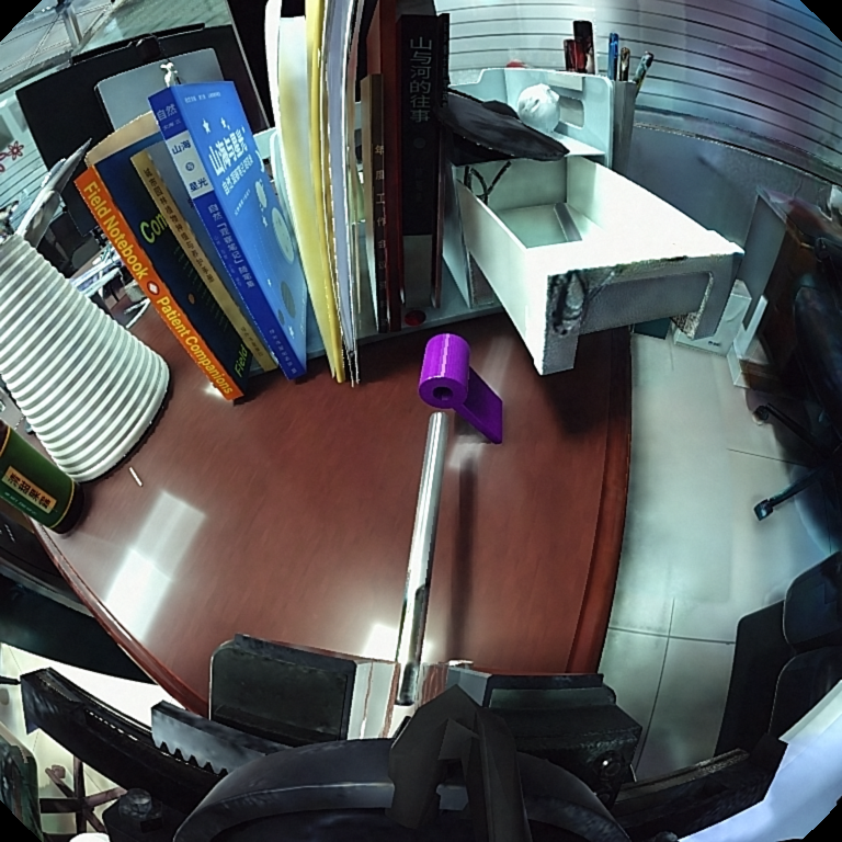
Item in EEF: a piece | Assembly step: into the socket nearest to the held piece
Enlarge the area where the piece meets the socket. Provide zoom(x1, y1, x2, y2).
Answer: zoom(380, 380, 520, 520)
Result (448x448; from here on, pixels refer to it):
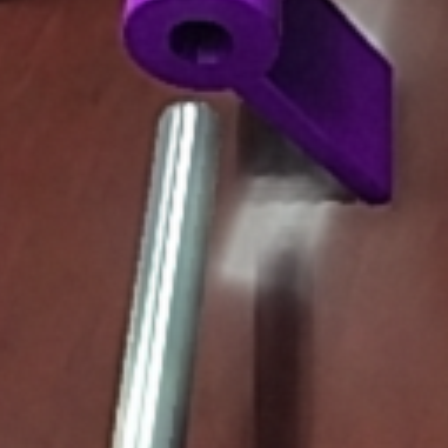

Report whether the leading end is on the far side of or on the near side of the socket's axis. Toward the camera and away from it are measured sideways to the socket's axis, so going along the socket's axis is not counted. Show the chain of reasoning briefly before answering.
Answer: Leading end at (191, 113), socket at (200, 42)
Gap along the axis ≈ 11.7 mm
Pushed straight in, it lands at (198, 57)
Its miss has a component of 15.7 px to the far side
Scale that way ≈ 3.89 px/mm
Offset = 15.7 / 3.89 = 4.0 mm
Answer: Far side

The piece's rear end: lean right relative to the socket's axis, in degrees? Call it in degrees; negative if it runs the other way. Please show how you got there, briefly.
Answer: Leading end at (191, 113)
50 mm back along its center line: (157, 390)
If it were straight, that would be at (154, 395)
The difference has a component of 1.8 px right
At about 7.17 px/mm, that's 1.8 / 7.17 = 0.3 mm
Its rear end leans asin(0.3 / 50) = 0° that way
Answer: 0

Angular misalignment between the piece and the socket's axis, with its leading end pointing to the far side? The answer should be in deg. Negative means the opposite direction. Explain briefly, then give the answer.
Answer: If it were straight, the piece would be seen about 53° from end-on
It's seen about 51° from end-on
Its rear end leans 53 - 51 = 2° to the near side, so its leading end points to the far side
Answer: 2
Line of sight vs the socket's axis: 49°
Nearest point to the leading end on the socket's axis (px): (193, 97)
